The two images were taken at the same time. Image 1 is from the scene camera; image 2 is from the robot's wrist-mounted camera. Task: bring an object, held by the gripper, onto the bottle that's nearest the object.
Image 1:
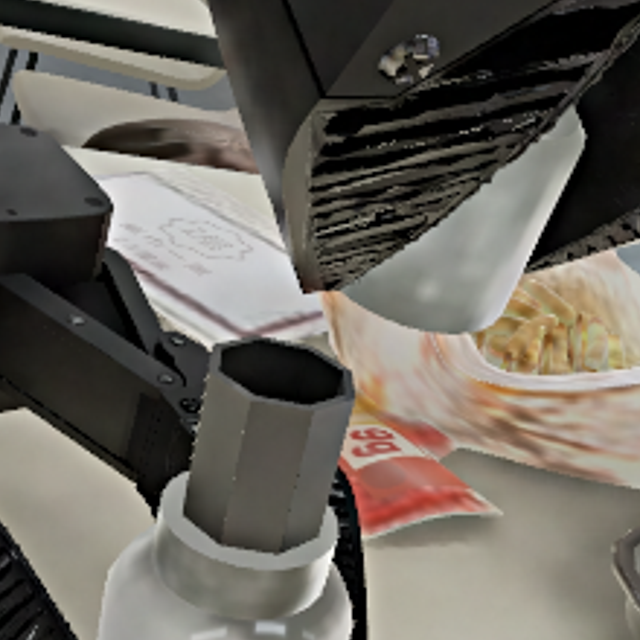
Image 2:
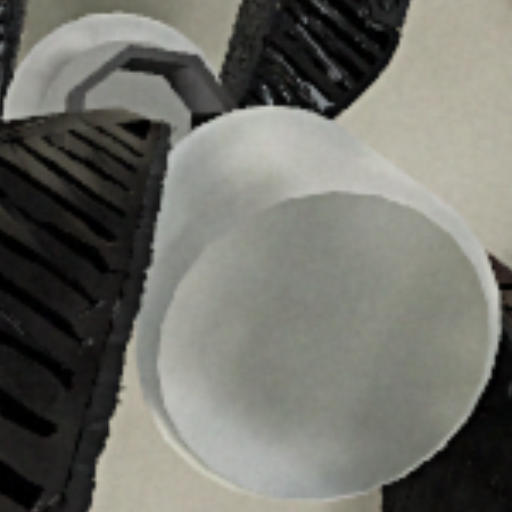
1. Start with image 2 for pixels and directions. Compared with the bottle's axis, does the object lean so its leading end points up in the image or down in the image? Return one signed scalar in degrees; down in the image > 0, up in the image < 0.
-10
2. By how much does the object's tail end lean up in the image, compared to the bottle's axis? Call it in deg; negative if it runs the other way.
-10
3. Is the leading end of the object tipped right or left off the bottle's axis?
right
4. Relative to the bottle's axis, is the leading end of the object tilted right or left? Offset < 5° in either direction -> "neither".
right
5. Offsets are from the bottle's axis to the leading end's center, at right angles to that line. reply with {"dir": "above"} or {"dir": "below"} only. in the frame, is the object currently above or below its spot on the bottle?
{"dir": "below"}
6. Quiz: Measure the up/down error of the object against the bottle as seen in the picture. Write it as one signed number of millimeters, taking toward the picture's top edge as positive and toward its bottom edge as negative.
-10.4 mm
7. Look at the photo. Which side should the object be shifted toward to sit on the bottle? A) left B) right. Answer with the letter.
A
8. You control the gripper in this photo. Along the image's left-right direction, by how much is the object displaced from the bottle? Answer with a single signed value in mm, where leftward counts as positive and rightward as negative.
-8.9 mm
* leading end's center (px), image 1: [409, 269]
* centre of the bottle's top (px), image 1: [282, 370]
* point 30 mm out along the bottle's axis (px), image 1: [329, 159]
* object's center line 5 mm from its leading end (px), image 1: [422, 238]
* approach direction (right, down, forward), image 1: [-0.23, 0.84, 0.48]
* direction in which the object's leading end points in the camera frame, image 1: [-0.30, 0.71, 0.64]
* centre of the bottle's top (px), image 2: [154, 132]
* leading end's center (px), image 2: [267, 235]
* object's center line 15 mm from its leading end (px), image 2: [296, 292]
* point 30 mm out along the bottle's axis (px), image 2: [207, 138]
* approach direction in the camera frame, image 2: [-0.25, -0.11, 0.96]
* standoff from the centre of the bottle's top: 17.9 mm
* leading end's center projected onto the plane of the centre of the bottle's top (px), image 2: [226, 215]
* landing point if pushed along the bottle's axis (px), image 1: [377, 386]
